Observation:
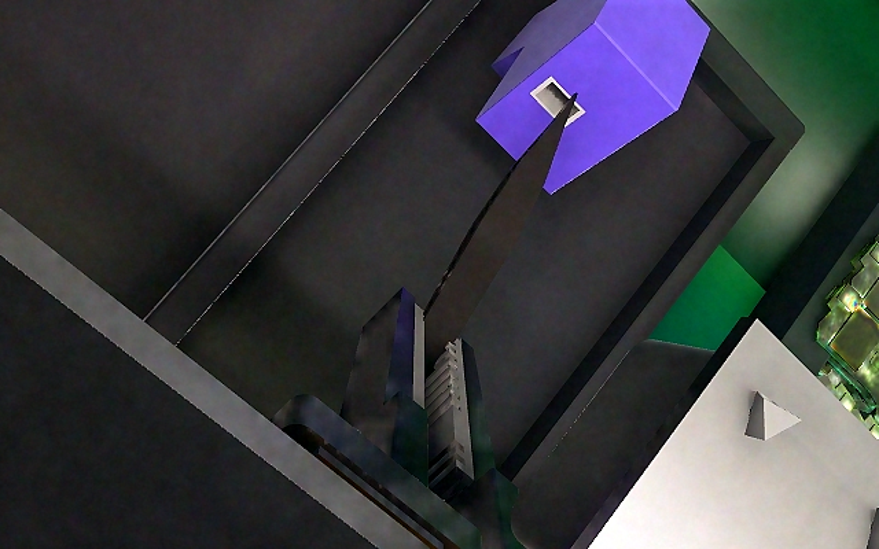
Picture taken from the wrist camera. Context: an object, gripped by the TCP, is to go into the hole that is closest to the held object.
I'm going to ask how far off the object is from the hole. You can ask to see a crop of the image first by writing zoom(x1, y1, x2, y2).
zoom(500, 20, 660, 180)
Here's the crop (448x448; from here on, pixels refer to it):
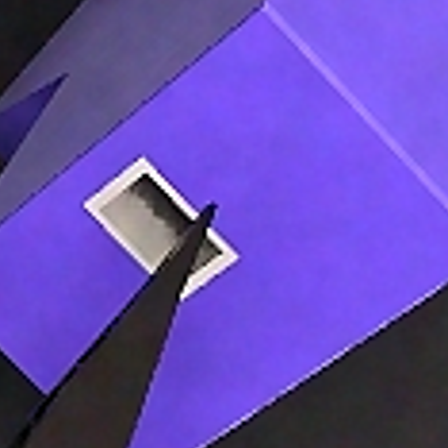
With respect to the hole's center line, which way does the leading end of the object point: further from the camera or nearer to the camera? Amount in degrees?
nearer, 5 degrees
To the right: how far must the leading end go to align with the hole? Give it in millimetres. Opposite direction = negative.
-3.0
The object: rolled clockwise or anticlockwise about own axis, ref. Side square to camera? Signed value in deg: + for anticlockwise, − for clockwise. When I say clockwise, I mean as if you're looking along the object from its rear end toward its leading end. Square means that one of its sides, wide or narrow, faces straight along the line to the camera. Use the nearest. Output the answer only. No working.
-20
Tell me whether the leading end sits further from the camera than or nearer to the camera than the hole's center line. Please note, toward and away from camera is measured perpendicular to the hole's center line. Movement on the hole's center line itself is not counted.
nearer
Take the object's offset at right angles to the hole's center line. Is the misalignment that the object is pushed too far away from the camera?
No
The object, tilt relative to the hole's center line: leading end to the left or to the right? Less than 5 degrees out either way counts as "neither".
neither
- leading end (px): (210, 208)
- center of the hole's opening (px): (160, 231)
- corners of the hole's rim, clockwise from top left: (98, 210), (146, 171), (223, 252), (174, 288)
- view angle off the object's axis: 40 degrees
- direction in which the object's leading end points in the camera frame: [0.43, -0.68, 0.59]
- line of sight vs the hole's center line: 36 degrees
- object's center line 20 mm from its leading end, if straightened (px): (145, 326)
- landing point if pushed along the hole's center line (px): (218, 193)
